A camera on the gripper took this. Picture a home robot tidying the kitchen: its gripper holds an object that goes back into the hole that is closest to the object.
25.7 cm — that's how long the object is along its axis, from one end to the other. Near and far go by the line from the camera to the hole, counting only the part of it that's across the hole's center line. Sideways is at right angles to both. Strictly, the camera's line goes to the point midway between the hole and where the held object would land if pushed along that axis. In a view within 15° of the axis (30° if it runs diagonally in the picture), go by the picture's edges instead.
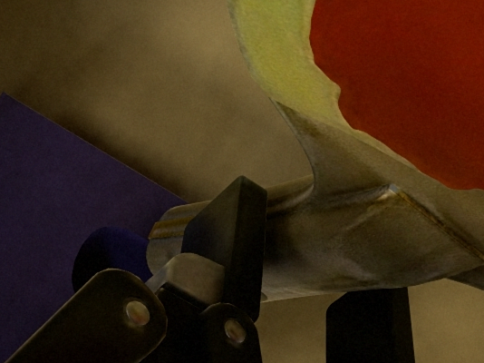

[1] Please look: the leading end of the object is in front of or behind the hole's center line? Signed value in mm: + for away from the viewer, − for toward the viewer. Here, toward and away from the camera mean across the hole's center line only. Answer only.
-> 14
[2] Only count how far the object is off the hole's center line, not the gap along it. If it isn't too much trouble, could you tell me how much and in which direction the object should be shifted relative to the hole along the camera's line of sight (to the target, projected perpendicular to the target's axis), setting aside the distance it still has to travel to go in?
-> 14 mm toward the camera
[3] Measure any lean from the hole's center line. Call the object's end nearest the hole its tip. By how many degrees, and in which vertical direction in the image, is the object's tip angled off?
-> 12° up
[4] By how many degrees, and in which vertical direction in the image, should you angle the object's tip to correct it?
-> 12° down
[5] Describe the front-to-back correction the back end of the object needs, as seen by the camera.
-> Leaning away from the camera
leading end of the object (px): (197, 259)
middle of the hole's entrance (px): (136, 282)
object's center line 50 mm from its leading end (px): (297, 243)
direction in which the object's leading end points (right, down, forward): [-0.60, 0.13, 0.79]
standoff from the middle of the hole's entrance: 11 mm
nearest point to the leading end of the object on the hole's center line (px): (153, 270)
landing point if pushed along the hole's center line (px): (179, 271)
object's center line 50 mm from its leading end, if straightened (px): (297, 191)
